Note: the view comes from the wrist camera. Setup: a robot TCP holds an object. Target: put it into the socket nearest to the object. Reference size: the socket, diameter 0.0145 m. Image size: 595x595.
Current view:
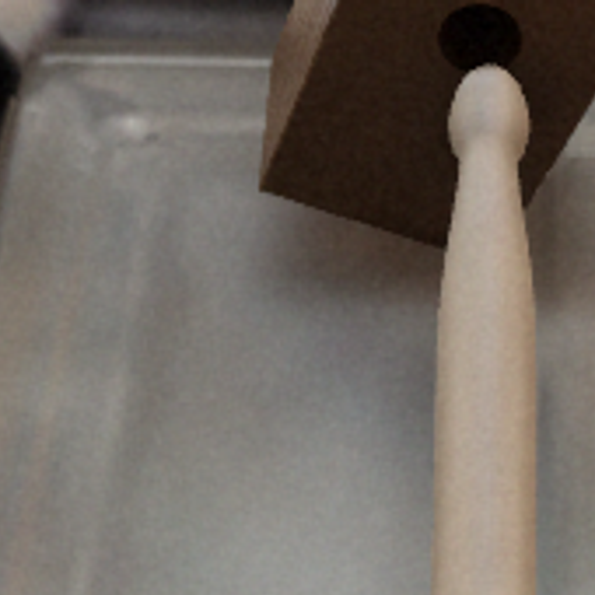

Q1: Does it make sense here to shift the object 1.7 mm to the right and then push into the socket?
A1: Not yet. That move goes the wrong way. Swing the object's tail end 5° nearer to the camera, pivoting on its leading end. Shift the object 1.7 mm to the left. Then guide it straight in.
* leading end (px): (489, 75)
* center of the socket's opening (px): (480, 39)
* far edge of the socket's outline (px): (479, 74)
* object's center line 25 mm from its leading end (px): (488, 192)
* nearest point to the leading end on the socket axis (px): (479, 73)
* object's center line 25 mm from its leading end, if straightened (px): (488, 181)
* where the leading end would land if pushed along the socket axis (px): (489, 41)
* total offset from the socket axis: 1.7 mm
